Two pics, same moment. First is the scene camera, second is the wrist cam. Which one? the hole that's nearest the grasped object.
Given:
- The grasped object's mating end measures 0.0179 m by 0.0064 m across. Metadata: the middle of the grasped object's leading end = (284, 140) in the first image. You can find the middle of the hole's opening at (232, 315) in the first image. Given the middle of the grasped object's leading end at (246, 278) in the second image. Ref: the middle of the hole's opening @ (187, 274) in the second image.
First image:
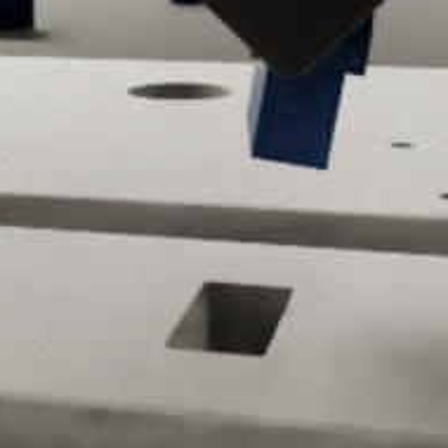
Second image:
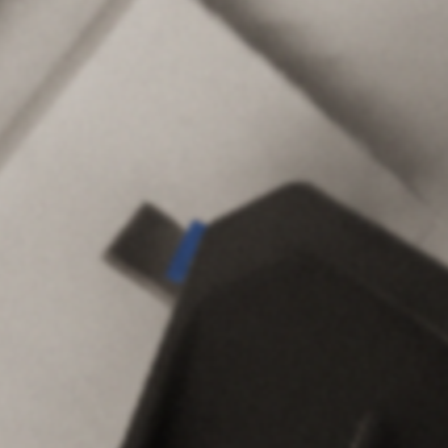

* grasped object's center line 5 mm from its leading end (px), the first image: (293, 86)
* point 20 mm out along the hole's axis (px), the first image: (233, 95)
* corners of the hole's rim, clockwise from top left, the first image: (205, 280), (294, 286), (264, 355), (163, 346)
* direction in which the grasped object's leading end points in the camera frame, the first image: [-0.12, 0.97, 0.19]
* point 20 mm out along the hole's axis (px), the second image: (259, 339)
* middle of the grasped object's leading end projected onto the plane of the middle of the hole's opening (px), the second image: (191, 233)
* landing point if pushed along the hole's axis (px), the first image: (283, 309)
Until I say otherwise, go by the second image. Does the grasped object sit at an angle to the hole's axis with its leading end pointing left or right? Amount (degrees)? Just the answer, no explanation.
left, 6°
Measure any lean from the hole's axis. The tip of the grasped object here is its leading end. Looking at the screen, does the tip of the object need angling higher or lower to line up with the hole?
Higher
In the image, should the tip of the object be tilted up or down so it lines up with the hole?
up
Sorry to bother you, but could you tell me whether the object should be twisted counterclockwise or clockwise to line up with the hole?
Clockwise
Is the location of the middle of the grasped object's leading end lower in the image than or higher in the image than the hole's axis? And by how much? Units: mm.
higher, 5.0 mm
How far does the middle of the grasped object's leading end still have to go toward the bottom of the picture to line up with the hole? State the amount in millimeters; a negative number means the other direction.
5.0
